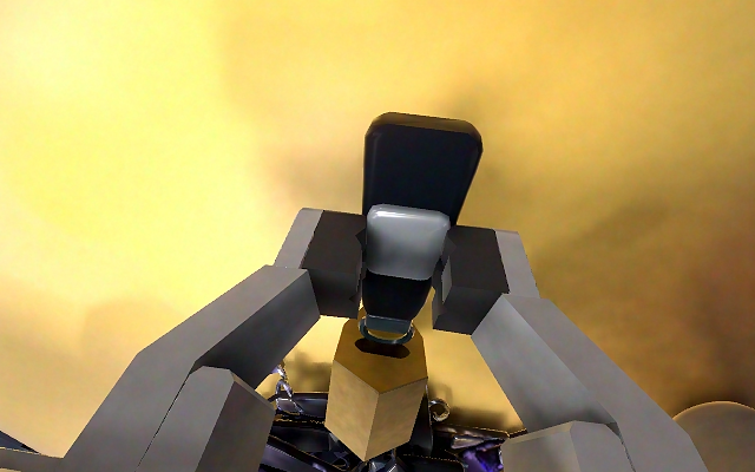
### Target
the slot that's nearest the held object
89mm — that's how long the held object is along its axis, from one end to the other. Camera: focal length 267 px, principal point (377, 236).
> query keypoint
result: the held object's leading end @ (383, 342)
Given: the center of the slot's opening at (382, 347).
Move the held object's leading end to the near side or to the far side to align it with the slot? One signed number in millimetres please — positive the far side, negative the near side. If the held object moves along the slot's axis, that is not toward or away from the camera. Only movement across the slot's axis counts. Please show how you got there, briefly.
Leading end at (383, 342), slot at (382, 347)
Gap along the axis ≈ 2.7 mm
Pushed straight in, it lands at (382, 347)
Its miss has a component of 0.2 px to the far side
Scale that way ≈ 1.8 px/mm
Offset = 0.2 / 1.8 = 0.1 mm
So: -0.1

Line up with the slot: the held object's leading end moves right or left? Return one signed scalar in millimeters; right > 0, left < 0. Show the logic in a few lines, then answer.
Leading end at (383, 342), slot at (382, 347)
Gap along the axis ≈ 2.7 mm
Pushed straight in, it lands at (382, 347)
Its miss has a component of 0.2 px right
Scale that way ≈ 2.48 px/mm
Offset = 0.2 / 2.48 = 0.1 mm
So: -0.1

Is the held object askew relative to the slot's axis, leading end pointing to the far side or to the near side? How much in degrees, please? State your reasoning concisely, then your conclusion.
If it were straight, the held object would be seen about 48° from end-on
It's seen about 22° from end-on
Its rear end leans 48 - 22 = 26° to the near side, so its leading end points to the far side
So: Far side, 26°

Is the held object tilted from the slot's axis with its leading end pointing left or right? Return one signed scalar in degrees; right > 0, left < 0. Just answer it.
0
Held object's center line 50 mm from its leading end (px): (398, 268)
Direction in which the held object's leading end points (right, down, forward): [-0.06, 0.68, 0.73]
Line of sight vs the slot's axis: 47°
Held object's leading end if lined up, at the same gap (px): (383, 342)
